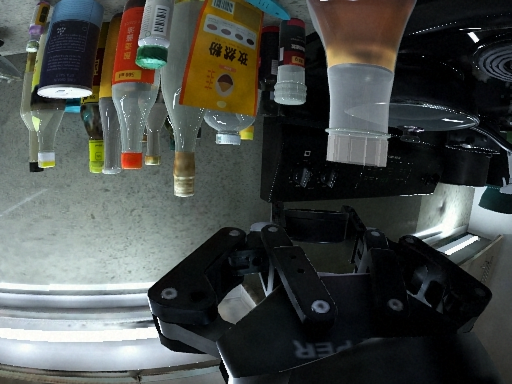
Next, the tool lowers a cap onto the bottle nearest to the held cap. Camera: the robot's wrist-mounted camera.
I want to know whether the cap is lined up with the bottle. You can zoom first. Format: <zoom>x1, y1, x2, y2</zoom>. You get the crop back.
<zoom>200, 100, 400, 300</zoom>
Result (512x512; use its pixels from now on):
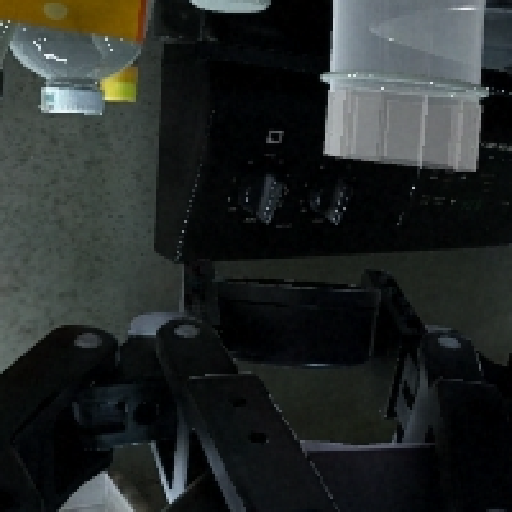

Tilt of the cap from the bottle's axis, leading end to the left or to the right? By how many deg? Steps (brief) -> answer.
Leading end at (295, 283)
10 mm back along its center line: (292, 324)
If it were straight, that would be at (290, 322)
The difference has a component of 2.4 px to the right
At about 4.1 px/mm, that's 2.4 / 4.1 = 0.6 mm
Its rear end leans asin(0.6 / 10) = 3° that way, so its leading end points to the left
Final answer: left, 3°

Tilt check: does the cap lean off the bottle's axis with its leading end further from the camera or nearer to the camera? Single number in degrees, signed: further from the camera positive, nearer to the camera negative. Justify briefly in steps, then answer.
Leading end at (295, 283)
10 mm back along its center line: (292, 324)
If it were straight, that would be at (290, 322)
The difference has a component of 2.3 px nearer to the camera
At about 1.24 px/mm, that's 2.3 / 1.24 = 1.9 mm
Its rear end leans asin(1.9 / 10) = 11° that way, so its leading end points further from the camera
Final answer: 11

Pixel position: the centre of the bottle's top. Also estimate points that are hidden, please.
(400, 161)

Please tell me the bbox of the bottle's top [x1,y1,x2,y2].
[324, 153, 475, 171]

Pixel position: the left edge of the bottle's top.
(323, 153)

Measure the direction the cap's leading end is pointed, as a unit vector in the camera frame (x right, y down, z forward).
[0.06, -1.00, 0.01]

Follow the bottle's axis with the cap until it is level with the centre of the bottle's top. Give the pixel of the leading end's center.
(307, 151)
